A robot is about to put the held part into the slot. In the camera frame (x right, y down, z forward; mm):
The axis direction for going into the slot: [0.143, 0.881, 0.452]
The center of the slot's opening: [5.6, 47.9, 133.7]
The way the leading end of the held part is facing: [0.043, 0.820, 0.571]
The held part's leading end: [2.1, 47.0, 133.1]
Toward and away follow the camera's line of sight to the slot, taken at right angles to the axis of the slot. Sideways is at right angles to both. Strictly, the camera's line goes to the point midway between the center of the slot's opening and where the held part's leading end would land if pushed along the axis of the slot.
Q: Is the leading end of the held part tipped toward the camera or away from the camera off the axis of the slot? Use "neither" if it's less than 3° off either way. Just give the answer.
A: away
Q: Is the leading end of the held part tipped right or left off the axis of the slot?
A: left
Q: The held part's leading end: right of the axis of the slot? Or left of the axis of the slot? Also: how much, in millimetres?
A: left, 3 mm
